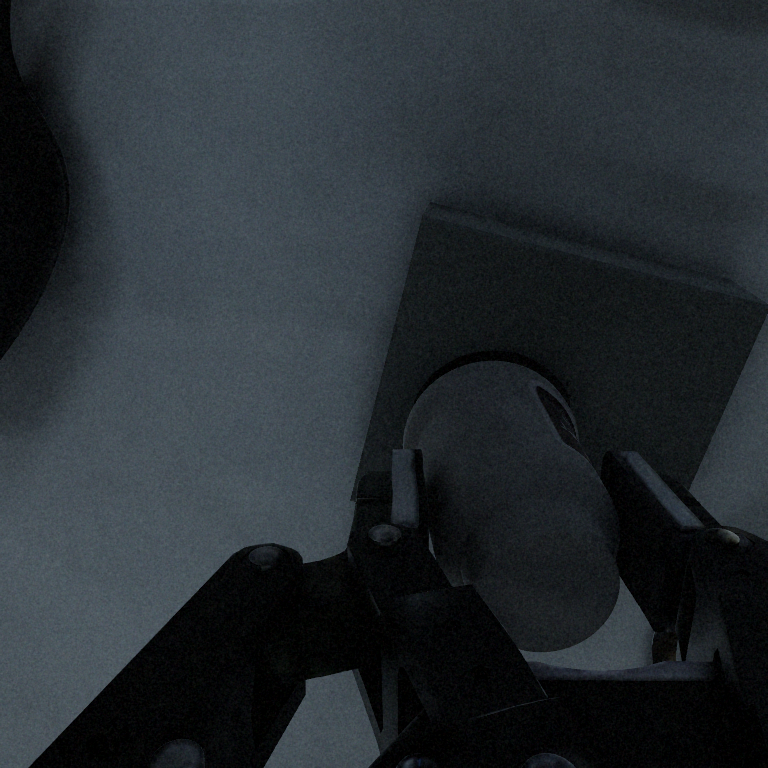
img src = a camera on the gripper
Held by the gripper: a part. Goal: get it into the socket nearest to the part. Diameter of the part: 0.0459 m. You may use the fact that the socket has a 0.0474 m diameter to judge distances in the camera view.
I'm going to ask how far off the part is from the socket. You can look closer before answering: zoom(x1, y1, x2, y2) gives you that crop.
zoom(290, 170, 740, 620)
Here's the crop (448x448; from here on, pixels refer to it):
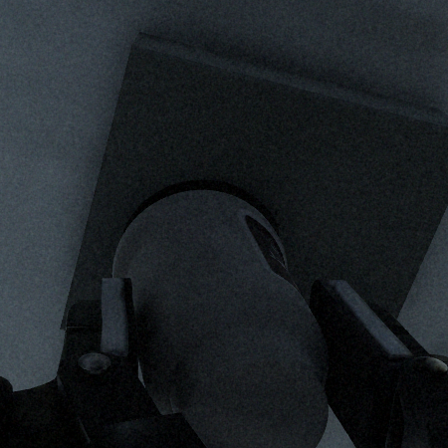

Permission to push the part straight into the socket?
No. Tilt the part's tail end 7° to the left, pivoting on its leading end. Shift the part 1.2 mm to the right and 2.2 mm further from the camera. Then push it straight in.
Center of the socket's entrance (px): [200, 258]
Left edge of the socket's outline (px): [118, 260]
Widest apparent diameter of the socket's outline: 166 px
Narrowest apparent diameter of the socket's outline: 151 px
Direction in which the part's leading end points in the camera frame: [0.00, -0.30, 0.95]
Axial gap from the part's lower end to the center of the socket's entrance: 13.0 mm
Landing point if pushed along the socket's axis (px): [196, 251]
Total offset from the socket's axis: 2.5 mm
